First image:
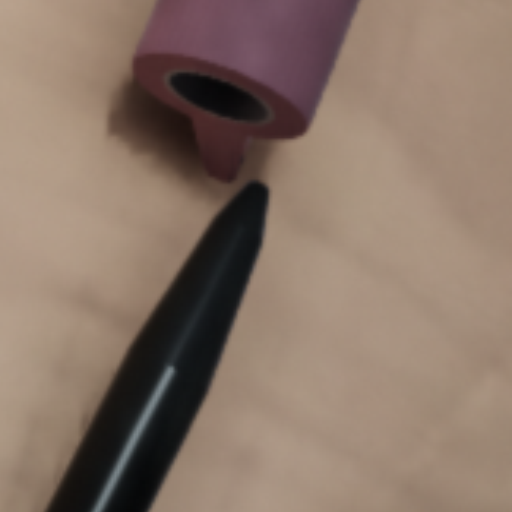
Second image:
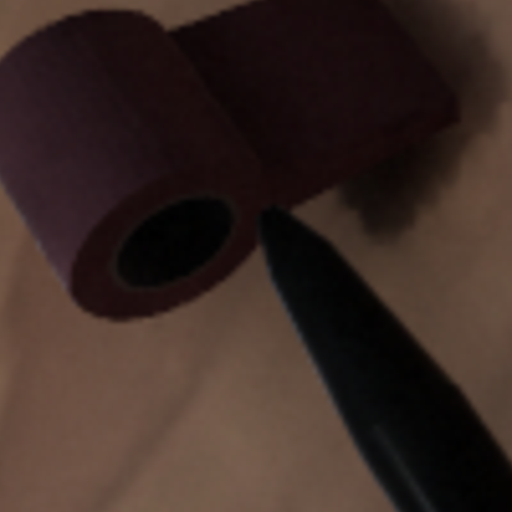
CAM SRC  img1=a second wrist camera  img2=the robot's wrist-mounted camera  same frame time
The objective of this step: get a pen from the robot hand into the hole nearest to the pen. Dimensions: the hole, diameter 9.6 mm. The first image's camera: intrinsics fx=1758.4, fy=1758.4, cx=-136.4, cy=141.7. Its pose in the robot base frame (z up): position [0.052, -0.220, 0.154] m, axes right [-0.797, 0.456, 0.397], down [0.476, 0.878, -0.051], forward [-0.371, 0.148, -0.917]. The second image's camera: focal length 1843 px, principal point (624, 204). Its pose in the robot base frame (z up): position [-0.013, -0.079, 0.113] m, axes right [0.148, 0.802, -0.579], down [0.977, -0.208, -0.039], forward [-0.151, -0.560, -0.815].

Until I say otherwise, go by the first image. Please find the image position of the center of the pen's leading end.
(260, 183)
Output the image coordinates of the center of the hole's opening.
(218, 97)
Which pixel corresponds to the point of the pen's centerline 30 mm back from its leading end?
(118, 472)
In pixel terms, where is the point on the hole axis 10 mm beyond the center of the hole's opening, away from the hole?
(178, 194)
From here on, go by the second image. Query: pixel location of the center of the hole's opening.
(175, 242)
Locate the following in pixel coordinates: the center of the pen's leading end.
(266, 211)
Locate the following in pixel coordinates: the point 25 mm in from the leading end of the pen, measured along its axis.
(451, 479)
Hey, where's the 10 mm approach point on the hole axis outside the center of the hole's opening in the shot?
(239, 338)
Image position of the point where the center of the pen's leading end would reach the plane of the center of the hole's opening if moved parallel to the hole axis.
(234, 166)
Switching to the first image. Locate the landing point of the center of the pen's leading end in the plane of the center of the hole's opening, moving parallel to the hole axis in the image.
(278, 138)
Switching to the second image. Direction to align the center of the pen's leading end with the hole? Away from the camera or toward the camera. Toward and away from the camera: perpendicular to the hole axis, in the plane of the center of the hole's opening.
Away
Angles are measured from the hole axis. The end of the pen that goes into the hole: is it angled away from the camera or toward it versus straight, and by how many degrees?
Toward the camera, 4.6°
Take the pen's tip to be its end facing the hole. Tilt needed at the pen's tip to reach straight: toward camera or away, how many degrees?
Away, 4.6°
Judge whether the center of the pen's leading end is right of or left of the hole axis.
Right
